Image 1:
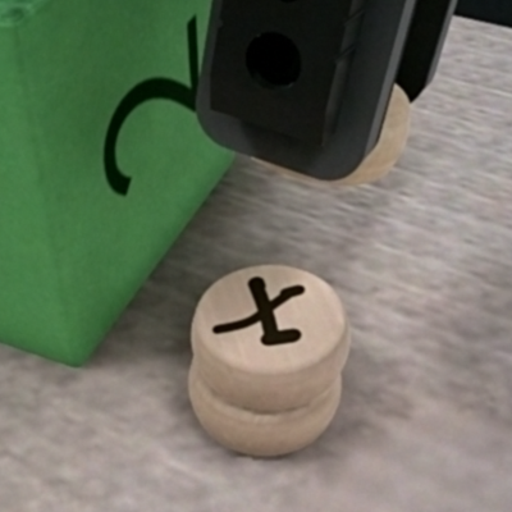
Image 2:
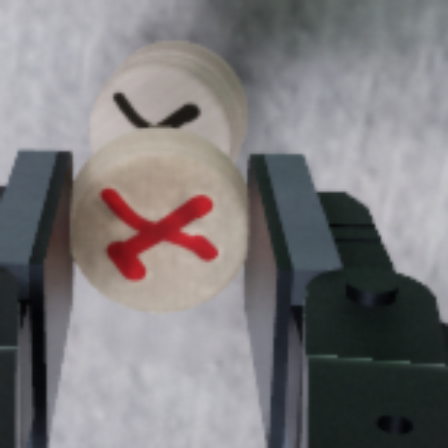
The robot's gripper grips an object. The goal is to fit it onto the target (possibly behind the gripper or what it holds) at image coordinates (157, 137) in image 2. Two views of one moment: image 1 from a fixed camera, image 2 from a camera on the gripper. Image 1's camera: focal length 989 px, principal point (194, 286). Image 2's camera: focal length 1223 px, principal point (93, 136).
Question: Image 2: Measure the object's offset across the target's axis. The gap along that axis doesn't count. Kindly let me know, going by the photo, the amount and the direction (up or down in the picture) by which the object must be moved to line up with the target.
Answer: Up, 2.8 mm
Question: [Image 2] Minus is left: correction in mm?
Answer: -7.6 mm
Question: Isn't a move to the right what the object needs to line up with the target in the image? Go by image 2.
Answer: No
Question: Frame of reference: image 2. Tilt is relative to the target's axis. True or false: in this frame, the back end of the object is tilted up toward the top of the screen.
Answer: False
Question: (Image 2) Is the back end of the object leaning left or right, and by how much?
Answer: Right, 15°
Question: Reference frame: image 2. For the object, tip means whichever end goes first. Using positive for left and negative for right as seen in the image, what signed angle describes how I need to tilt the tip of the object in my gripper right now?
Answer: -15°
